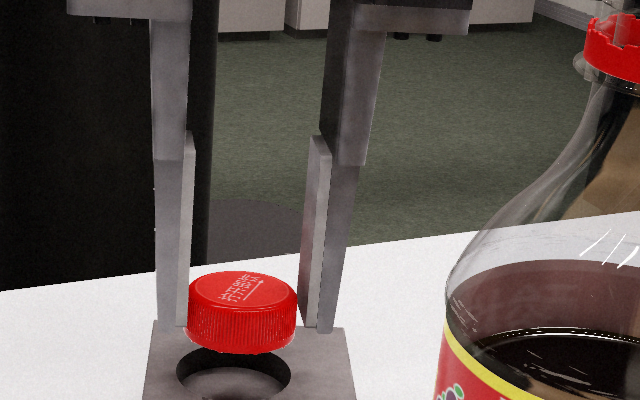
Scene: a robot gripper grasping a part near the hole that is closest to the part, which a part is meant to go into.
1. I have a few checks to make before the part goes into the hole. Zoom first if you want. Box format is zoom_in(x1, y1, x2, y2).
zoom_in(160, 160, 400, 400)
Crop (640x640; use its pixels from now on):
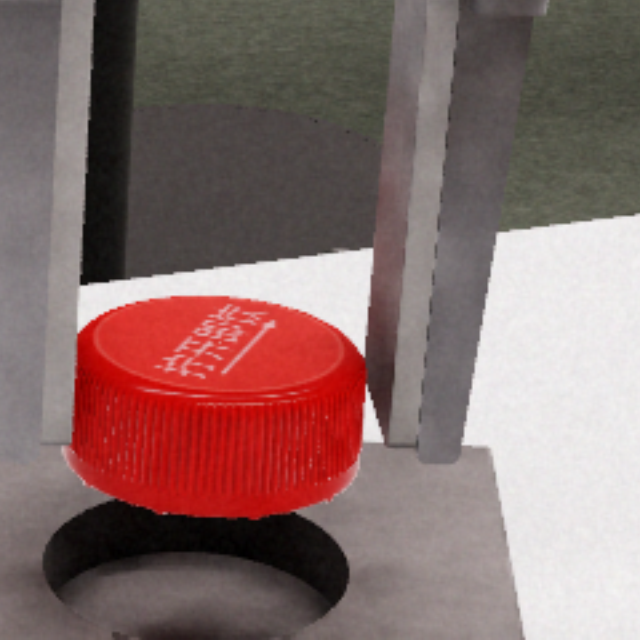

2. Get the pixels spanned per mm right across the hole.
9.7

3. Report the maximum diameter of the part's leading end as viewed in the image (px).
297

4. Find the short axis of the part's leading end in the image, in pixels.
121

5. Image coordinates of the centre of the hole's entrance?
[196, 564]

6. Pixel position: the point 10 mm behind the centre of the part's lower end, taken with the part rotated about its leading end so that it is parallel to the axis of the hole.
[216, 368]

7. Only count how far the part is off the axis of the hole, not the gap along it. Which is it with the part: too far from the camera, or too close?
Too close to the camera, 4.1 mm.

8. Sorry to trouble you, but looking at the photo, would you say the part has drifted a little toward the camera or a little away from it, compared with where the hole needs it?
toward

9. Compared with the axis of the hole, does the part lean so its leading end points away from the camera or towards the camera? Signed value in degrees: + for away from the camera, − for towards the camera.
-4

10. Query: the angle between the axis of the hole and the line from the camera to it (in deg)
60

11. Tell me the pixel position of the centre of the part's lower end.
[211, 458]

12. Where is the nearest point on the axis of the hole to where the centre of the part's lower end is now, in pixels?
[204, 438]

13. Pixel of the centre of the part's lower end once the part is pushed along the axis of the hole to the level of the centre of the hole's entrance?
[203, 585]
